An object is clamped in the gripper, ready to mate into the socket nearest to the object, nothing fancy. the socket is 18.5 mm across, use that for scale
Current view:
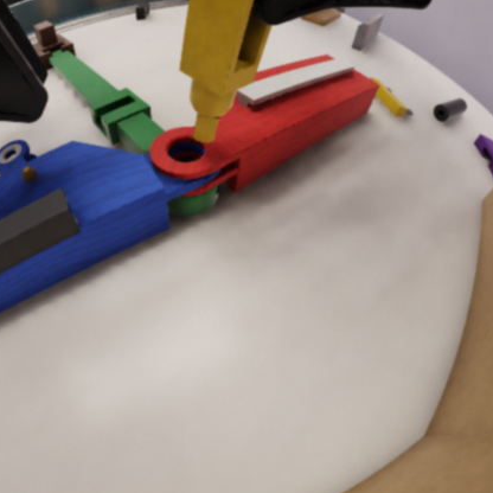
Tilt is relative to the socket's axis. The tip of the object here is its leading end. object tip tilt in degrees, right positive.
-7
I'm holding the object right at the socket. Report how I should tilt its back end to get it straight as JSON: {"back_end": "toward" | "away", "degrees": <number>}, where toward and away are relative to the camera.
{"back_end": "away", "degrees": 4}
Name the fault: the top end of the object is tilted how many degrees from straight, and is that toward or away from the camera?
4 degrees toward the camera
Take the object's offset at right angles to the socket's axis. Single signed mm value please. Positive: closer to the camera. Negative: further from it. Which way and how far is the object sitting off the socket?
1.4
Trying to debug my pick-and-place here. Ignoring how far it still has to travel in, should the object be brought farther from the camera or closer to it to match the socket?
Farther
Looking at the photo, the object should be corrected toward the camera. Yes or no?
No
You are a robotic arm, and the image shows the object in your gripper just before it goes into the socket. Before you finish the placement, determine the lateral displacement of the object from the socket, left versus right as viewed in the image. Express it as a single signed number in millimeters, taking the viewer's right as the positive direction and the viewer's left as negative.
+8.2 mm
